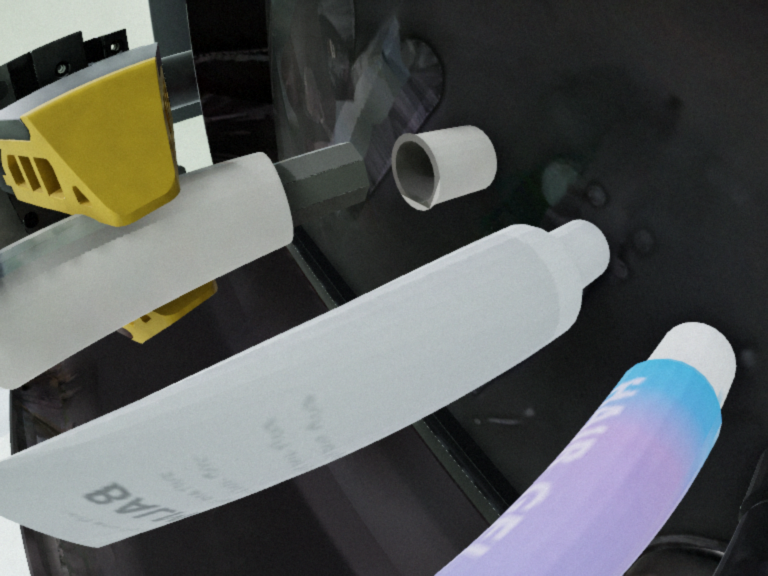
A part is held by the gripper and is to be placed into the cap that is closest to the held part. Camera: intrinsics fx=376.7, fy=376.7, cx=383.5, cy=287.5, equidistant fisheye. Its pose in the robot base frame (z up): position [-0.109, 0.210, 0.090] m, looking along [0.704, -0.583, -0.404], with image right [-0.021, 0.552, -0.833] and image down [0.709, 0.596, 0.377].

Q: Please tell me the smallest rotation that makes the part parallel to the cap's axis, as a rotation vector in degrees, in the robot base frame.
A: [0, -1, 0]

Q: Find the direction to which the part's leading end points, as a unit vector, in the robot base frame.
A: [-0.02, 0.00, -1.00]

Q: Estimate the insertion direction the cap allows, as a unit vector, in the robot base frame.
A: [0.00, 0.00, -1.00]

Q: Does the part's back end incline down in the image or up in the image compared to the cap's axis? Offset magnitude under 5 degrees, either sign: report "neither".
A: neither

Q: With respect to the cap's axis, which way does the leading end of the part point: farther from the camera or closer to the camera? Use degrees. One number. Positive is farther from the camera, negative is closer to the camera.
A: -0.5

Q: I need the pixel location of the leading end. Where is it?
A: (352, 171)

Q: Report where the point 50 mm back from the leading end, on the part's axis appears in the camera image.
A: (168, 238)

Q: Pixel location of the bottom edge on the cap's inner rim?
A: (422, 202)

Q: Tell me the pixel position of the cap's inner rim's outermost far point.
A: (397, 175)

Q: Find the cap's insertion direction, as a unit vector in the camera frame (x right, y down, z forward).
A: [0.83, -0.38, 0.40]

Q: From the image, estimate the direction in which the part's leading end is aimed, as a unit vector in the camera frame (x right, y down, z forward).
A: [0.83, -0.39, 0.39]

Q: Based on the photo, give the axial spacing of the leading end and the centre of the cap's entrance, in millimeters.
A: 19 mm

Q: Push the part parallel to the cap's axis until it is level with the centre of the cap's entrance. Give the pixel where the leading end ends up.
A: (410, 156)

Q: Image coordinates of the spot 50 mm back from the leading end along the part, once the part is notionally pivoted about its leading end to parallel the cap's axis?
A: (167, 235)
